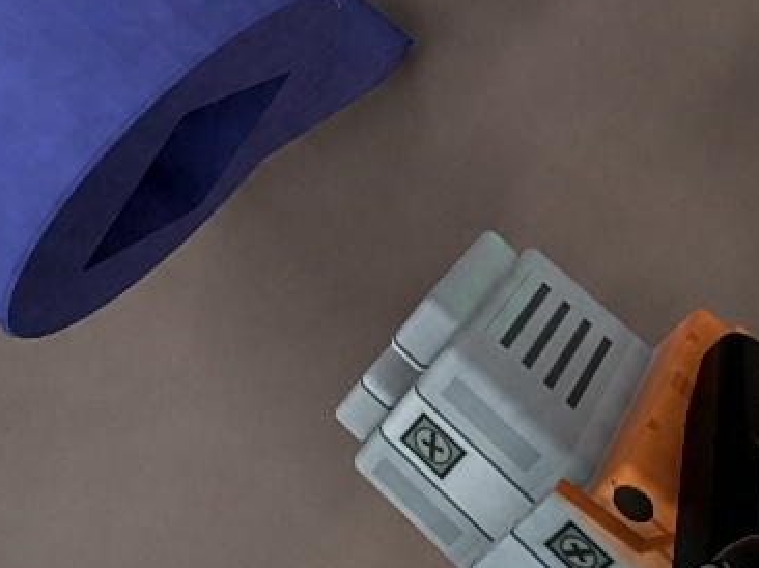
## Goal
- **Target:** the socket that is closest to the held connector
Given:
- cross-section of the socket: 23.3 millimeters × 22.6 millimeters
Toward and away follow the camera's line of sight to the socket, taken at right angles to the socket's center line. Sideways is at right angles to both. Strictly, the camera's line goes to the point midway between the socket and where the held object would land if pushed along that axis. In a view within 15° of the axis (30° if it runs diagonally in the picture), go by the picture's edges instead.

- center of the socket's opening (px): [192, 166]
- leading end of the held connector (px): [411, 319]
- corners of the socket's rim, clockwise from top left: [183, 113], [293, 69], [199, 206], [79, 274]
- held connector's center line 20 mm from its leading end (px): [550, 448]
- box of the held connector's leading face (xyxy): [330, 224, 490, 416]
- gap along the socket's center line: 30 mm
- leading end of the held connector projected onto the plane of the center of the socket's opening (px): [220, 146]
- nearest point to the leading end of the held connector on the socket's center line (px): [387, 346]
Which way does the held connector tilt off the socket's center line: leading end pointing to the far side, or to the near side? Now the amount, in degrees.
1 degree to the far side
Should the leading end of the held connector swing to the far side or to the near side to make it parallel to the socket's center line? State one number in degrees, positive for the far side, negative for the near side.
-1
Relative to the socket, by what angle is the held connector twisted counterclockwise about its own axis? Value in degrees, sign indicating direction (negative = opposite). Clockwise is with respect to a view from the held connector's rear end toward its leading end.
12
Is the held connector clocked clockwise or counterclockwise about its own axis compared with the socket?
counterclockwise
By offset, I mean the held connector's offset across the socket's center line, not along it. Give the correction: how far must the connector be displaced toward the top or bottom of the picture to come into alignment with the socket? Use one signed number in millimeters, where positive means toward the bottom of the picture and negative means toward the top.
+4 mm
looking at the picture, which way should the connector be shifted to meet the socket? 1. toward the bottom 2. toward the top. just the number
1
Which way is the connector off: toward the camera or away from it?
Away from the camera, 3 mm.
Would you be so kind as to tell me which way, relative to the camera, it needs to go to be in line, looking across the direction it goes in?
Toward the camera
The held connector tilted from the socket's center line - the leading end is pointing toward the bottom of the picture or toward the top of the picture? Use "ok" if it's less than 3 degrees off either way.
ok
